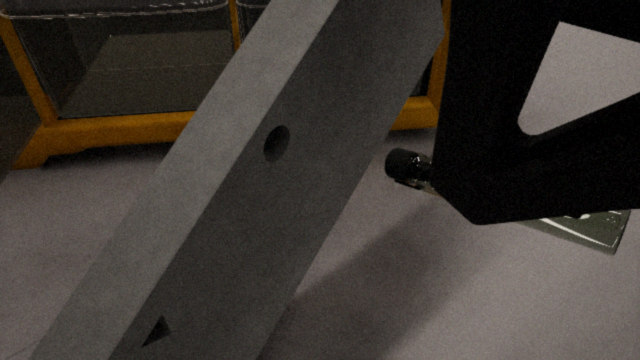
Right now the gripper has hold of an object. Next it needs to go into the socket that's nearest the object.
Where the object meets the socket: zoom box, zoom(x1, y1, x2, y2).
zoom(190, 0, 440, 250)
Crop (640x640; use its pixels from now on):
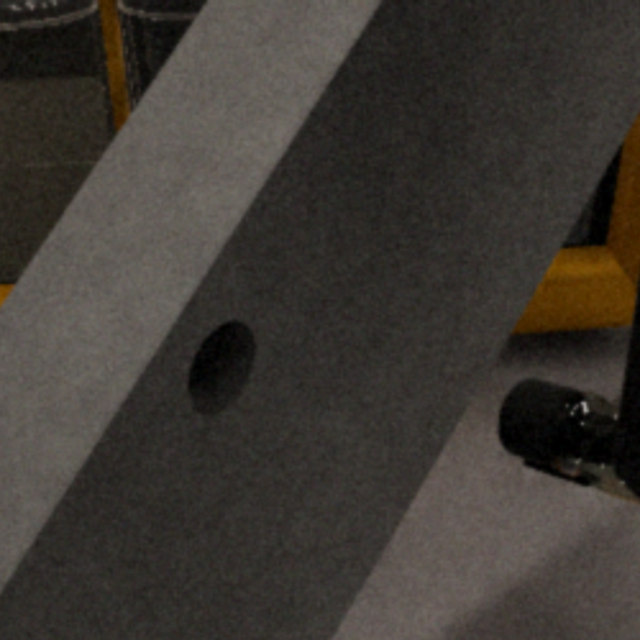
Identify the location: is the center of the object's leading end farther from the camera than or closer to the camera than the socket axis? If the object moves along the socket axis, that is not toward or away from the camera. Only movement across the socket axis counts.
farther
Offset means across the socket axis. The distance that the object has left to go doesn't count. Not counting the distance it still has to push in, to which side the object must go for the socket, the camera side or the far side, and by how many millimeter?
To the camera side, 3.7 mm.
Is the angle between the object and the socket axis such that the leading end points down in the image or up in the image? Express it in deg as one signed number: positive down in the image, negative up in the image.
5
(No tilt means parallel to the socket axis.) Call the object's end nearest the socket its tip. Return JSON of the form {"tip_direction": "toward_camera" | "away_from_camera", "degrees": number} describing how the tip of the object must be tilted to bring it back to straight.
{"tip_direction": "toward_camera", "degrees": 8}
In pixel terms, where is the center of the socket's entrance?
(222, 368)
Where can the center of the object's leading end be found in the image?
(516, 413)
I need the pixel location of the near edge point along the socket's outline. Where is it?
(194, 357)
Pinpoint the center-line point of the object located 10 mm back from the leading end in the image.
(607, 441)
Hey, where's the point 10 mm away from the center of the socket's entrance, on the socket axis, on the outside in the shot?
(293, 401)
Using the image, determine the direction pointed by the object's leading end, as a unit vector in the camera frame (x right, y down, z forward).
[-0.75, -0.29, 0.59]
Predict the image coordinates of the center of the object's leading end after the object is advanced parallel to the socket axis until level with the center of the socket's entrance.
(268, 309)
